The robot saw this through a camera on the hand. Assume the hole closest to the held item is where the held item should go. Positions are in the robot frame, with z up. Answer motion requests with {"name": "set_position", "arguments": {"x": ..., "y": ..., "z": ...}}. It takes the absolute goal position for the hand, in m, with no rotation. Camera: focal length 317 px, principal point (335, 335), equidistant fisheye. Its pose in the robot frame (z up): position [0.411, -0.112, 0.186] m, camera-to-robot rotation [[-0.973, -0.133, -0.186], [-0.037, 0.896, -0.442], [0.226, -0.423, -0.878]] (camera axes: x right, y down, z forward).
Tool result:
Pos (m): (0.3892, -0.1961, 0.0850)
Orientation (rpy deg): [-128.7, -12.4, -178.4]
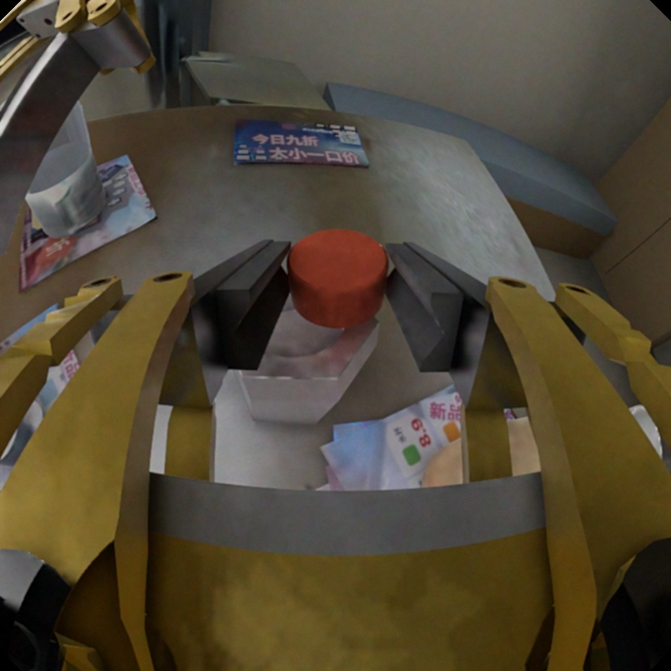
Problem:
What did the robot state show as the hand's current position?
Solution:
(0.3892, -0.1961, 0.0850)
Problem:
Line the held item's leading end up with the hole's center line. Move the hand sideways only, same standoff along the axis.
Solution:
{"name": "set_position", "arguments": {"x": 0.4072, "y": -0.1910, "z": 0.0822}}
